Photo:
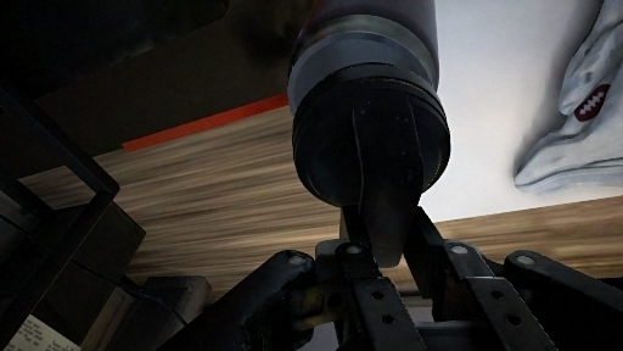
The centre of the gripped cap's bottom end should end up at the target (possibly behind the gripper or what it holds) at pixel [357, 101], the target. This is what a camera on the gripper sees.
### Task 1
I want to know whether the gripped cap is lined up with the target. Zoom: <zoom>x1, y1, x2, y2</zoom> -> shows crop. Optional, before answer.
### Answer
<zoom>220, 0, 560, 340</zoom>
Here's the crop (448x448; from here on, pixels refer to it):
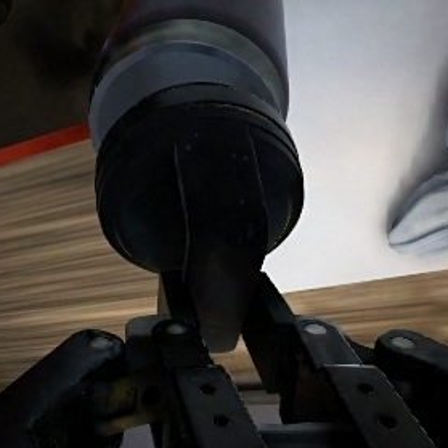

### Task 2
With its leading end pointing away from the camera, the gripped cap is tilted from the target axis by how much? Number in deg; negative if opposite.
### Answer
-1

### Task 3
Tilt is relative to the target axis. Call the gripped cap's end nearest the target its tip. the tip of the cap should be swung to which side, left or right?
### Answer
right

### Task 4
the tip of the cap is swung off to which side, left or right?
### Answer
left

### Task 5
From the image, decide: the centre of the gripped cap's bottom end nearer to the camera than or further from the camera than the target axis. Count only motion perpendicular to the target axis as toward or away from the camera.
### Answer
further

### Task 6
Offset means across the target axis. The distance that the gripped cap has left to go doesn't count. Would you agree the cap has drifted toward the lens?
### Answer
No

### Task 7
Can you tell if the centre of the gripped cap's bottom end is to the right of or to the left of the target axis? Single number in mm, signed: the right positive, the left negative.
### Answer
5.9

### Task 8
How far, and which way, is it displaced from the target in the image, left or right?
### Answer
5.9 mm right
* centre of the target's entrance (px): [180, 133]
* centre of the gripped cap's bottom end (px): [191, 158]
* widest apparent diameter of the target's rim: 173 px
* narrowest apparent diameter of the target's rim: 146 px
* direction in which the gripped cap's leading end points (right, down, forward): [-0.01, -0.73, 0.68]
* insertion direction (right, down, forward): [0.19, -0.69, 0.70]
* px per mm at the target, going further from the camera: 2.1
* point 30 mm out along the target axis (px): [172, 179]
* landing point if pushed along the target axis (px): [193, 147]
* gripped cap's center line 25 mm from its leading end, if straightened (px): [184, 198]
